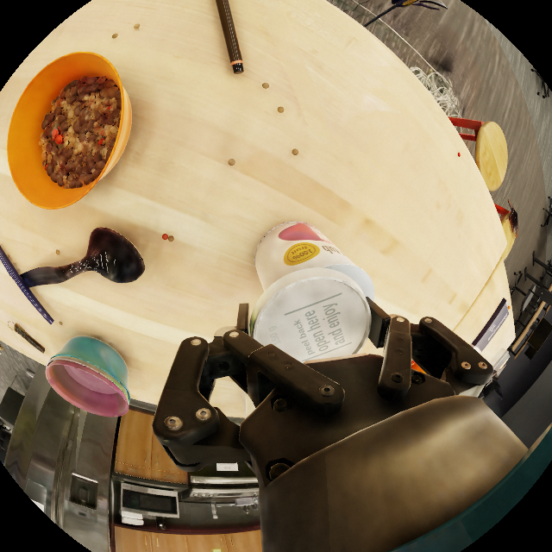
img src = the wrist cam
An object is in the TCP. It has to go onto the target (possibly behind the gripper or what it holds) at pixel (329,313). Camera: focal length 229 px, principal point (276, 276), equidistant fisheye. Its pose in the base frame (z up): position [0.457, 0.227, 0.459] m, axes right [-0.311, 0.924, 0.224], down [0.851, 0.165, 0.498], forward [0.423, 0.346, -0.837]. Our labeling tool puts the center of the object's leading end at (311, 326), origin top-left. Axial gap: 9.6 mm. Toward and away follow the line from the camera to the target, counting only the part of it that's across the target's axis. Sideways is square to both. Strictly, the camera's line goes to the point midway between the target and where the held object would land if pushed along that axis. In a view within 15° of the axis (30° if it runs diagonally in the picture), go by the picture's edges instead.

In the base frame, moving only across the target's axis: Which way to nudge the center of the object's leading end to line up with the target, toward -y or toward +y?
+y

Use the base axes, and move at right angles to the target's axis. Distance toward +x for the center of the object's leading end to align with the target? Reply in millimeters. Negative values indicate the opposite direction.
-5.2

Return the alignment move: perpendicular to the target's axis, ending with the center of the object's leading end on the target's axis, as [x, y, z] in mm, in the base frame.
[-5.2, 15.5, 0.0]

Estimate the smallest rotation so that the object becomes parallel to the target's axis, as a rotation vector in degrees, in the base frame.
[-11, 9, 0]

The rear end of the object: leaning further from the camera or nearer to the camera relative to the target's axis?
Nearer

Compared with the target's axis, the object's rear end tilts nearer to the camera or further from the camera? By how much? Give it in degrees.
Nearer, 14.1°

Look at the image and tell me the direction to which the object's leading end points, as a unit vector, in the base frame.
[0.16, 0.18, -0.97]

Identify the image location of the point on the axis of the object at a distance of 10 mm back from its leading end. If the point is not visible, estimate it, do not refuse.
(315, 335)

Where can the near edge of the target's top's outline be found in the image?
(308, 274)

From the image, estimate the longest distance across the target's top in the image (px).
109 px

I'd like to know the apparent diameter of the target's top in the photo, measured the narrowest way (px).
74 px

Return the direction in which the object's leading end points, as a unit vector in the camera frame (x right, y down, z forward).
[-0.10, -0.32, 0.94]

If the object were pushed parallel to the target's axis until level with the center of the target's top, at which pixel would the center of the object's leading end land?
(306, 317)

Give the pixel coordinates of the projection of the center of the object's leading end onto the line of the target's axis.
(334, 322)

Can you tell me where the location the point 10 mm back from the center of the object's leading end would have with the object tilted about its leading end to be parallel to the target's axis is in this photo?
(317, 337)
